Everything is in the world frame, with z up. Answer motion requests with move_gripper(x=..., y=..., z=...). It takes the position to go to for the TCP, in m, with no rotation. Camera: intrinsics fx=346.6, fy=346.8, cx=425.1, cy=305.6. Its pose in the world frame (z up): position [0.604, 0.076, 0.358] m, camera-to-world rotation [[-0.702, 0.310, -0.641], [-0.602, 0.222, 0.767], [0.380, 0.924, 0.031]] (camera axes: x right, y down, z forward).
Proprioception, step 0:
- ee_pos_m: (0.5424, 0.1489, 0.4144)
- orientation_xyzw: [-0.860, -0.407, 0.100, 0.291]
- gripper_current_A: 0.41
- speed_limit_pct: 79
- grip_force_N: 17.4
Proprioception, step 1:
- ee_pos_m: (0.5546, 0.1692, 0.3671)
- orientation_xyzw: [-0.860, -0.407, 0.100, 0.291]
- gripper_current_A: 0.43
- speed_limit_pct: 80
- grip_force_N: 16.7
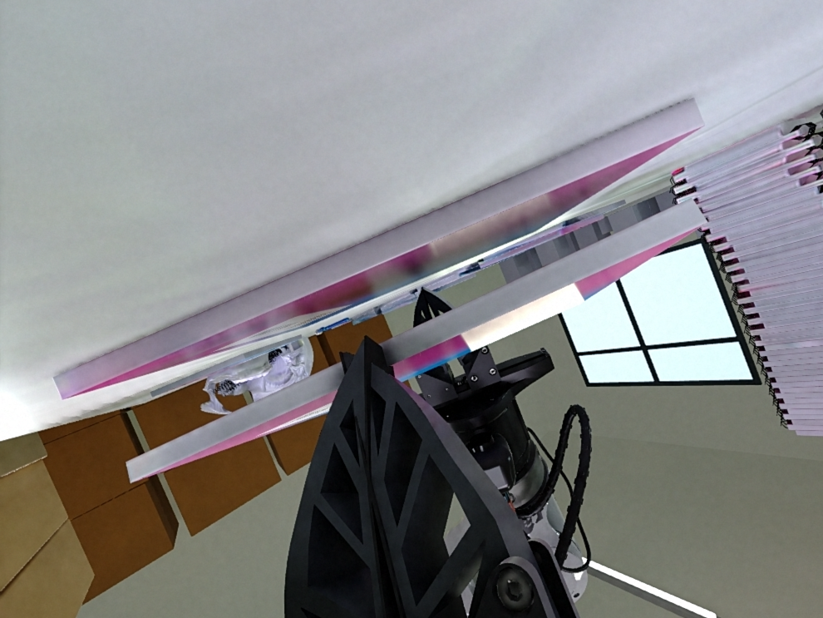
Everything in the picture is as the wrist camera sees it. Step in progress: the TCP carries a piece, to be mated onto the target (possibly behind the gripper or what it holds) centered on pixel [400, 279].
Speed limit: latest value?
80%
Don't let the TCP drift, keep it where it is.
move_gripper(x=0.5546, y=0.1692, z=0.3671)
